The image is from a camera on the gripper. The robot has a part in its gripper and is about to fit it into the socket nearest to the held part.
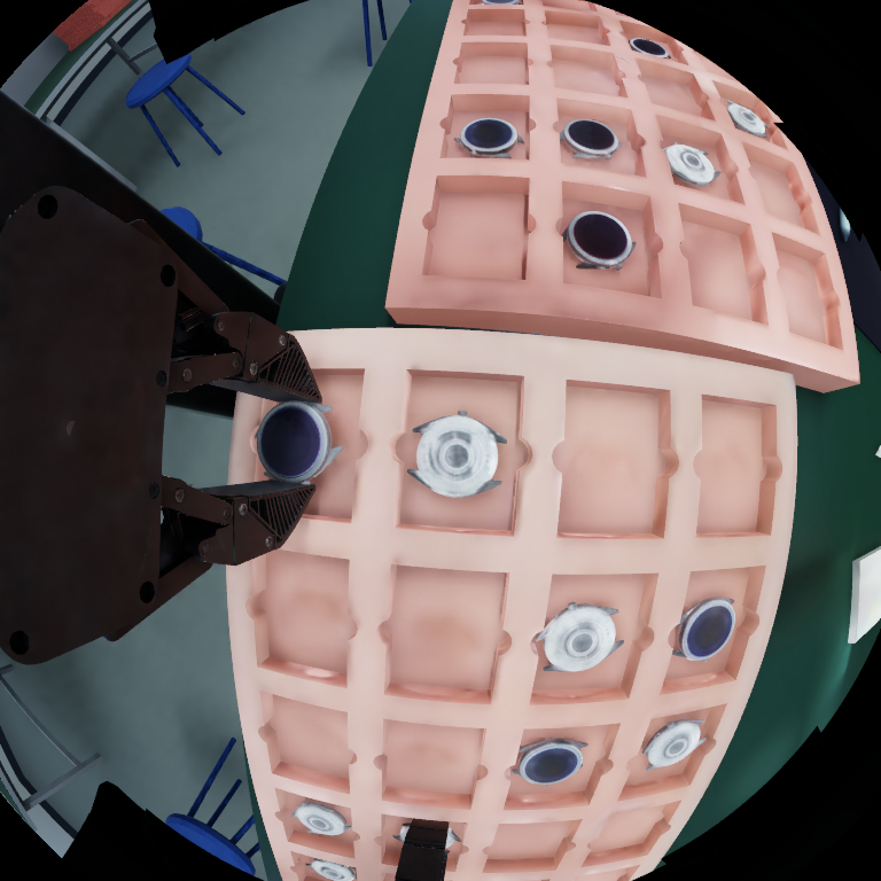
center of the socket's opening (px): (304, 443)
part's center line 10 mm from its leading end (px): (289, 441)
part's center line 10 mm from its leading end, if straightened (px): (289, 441)
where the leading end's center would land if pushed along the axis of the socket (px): (299, 442)
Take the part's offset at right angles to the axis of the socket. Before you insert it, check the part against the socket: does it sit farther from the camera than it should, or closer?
Farther
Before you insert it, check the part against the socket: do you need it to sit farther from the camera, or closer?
Closer
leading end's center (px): (298, 442)
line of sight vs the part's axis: 26.7°
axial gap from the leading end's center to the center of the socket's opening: 2 mm
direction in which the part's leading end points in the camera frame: [0.10, 0.04, 0.99]
